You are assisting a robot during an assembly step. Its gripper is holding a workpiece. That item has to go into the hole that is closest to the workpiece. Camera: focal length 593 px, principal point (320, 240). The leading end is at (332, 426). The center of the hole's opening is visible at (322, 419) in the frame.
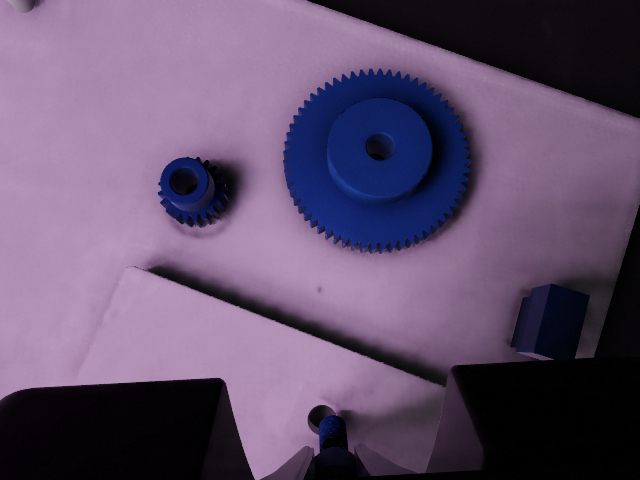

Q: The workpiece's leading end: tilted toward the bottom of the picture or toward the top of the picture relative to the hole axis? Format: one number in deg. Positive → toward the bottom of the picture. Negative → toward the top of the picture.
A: -23
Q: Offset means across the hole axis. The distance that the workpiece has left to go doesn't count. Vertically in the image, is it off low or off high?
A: Low
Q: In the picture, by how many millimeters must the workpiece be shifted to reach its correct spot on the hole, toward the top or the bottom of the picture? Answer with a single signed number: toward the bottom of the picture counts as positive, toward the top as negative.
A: -1.2 mm
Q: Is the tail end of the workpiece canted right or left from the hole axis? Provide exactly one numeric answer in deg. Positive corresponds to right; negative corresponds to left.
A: 1
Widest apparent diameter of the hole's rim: 30 px
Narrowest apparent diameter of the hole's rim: 28 px
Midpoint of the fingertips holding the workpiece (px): (332, 458)
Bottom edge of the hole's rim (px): (322, 434)
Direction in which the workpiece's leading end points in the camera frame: [-0.01, -0.24, 0.97]
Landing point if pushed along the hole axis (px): (332, 423)
